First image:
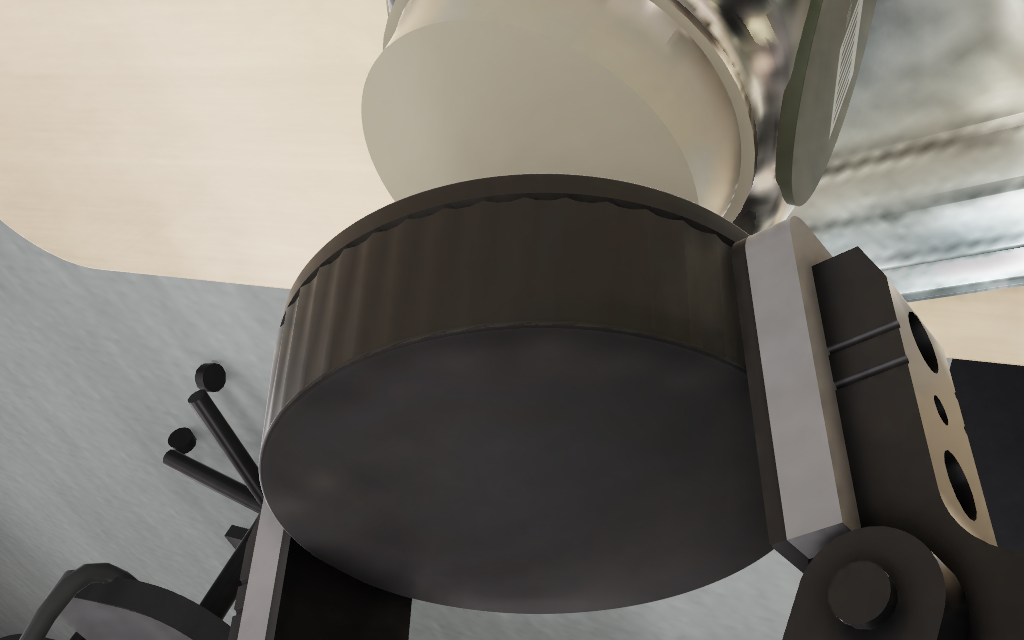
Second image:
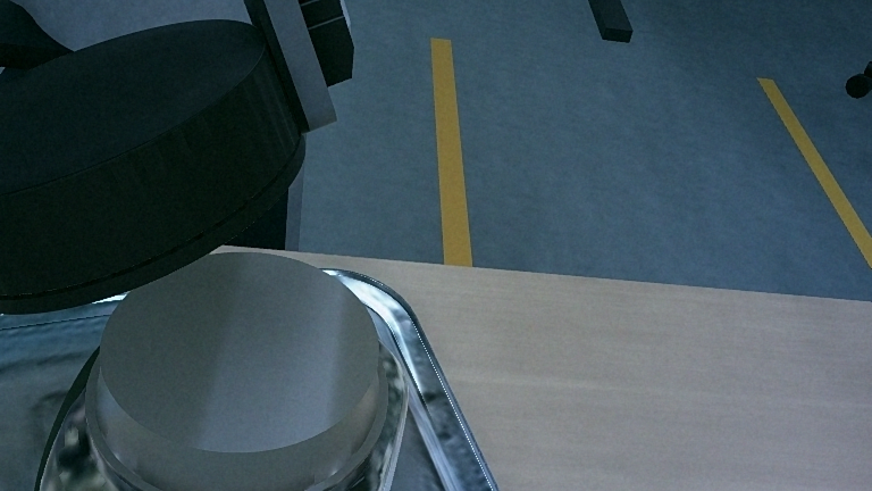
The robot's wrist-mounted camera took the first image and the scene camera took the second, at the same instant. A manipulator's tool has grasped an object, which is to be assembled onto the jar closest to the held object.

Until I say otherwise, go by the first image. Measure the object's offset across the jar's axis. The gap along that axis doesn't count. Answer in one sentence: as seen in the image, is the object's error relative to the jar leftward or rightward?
Its error is rightward.
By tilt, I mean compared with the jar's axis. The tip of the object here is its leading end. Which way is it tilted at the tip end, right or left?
left
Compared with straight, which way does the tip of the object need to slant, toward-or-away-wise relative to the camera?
Toward the camera
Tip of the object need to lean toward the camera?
Yes
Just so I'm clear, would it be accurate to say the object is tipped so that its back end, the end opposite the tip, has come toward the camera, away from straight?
Yes
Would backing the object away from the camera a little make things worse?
No
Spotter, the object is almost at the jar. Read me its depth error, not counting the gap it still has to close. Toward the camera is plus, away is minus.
+13.3 mm
